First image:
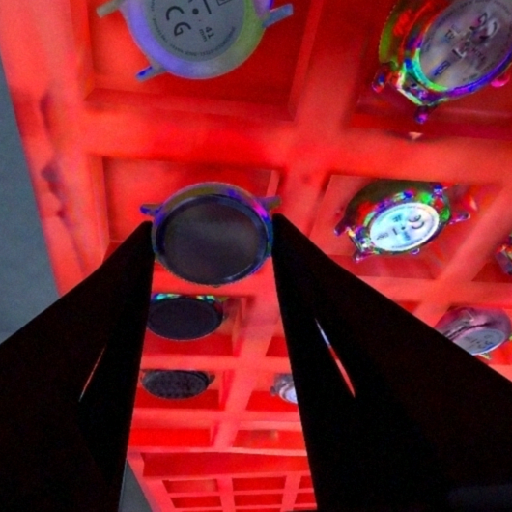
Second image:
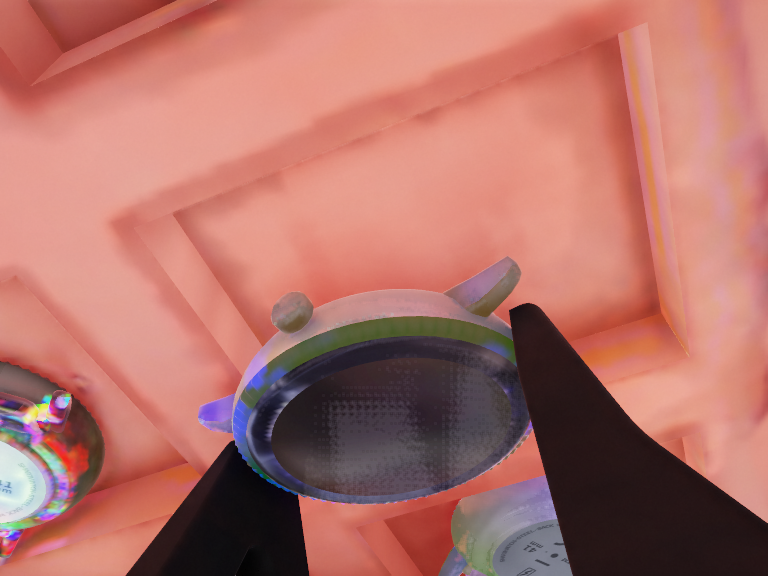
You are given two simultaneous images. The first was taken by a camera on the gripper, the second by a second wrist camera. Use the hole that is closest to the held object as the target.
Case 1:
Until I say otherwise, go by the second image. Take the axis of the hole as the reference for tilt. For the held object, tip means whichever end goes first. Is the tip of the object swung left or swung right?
It's swung left.

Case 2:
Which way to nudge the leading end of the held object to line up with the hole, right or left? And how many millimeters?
9.8 mm right

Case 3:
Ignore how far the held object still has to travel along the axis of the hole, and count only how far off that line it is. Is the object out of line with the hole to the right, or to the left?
left

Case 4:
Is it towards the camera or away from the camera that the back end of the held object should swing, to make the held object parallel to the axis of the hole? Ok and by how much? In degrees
7.7 degrees towards

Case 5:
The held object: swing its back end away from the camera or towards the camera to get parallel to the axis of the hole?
Towards

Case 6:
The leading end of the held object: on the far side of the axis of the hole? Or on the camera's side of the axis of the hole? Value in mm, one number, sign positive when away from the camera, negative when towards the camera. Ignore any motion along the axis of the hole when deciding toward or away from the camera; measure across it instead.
7.8

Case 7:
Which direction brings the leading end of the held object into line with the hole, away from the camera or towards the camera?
Towards
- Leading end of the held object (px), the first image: (212, 223)
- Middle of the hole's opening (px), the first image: (183, 220)
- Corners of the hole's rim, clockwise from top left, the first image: (87, 154), (281, 169), (256, 271), (101, 262)
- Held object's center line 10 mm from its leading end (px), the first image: (212, 241)
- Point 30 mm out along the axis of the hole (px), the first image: (173, 289)
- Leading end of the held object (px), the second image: (383, 371)
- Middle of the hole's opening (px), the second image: (440, 298)
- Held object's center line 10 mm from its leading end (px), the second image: (392, 428)
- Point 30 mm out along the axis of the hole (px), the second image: (475, 465)
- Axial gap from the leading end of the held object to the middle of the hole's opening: 5.6 mm
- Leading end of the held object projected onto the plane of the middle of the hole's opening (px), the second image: (381, 345)
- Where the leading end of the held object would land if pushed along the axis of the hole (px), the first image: (213, 213)

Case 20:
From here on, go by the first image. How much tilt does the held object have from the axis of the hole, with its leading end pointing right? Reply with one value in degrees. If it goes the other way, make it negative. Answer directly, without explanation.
0.6

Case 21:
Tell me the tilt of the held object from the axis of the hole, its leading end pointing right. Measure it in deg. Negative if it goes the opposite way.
0.6
